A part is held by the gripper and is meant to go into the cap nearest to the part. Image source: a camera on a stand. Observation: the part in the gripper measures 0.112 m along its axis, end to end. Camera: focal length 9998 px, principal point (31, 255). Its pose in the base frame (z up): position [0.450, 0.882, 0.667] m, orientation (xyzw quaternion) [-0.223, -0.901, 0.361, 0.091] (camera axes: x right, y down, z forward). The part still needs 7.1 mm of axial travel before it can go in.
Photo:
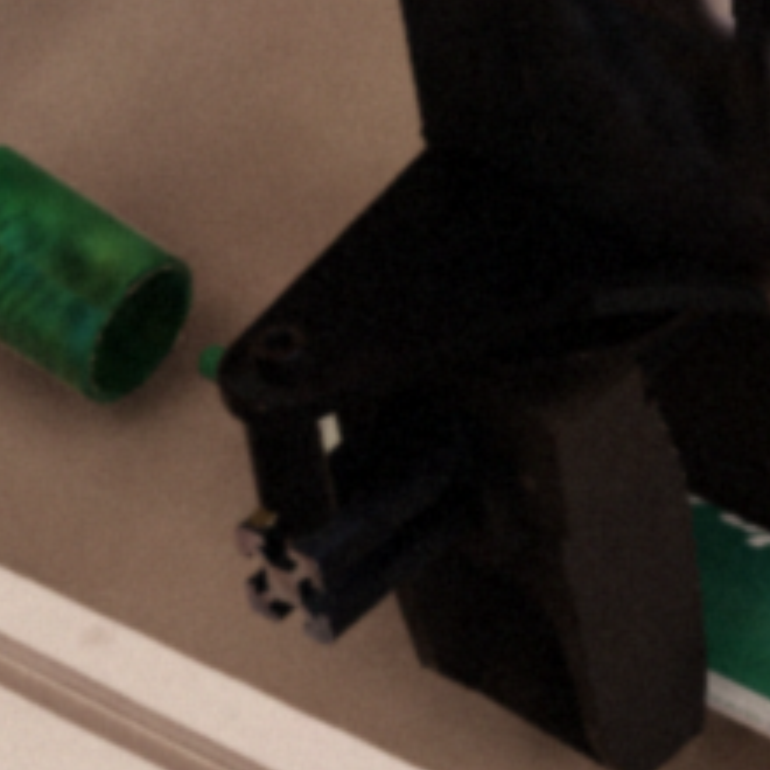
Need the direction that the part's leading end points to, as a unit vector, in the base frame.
[0.34, -0.92, -0.17]

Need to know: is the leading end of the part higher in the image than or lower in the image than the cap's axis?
higher

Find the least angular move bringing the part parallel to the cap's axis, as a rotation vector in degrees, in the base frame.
[-9, -4, 0]

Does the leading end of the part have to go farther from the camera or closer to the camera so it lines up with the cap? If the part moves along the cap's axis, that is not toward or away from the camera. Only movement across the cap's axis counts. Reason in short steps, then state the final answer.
Leading end at (206, 358), cap at (140, 332)
Gap along the axis ≈ 7.1 mm
Pushed straight in, it lands at (152, 323)
Its miss has a component of 5.8 px farther from the camera
Scale that way ≈ 4.47 px/mm
Offset = 5.8 / 4.47 = 1.3 mm
=> closer

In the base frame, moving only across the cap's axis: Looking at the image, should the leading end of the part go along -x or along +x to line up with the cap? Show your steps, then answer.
Move down in the image ≈ 1.4 mm, along [0.76, 0.28, -0.58]
Move farther from the camera ≈ -1.3 mm, along [-0.54, -0.20, -0.81]
x: 1.4 × 0.76 + -1.3 × -0.54 = 1.8 mm
=> +x

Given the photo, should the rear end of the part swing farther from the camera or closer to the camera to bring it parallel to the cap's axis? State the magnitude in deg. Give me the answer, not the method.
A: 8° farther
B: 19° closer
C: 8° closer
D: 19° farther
A

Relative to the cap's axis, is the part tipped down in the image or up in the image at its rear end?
up
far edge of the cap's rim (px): (166, 349)
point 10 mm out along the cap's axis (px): (215, 381)
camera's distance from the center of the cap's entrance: 99.5 cm
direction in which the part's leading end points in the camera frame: [-0.73, -0.36, 0.58]
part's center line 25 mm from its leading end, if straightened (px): (398, 483)
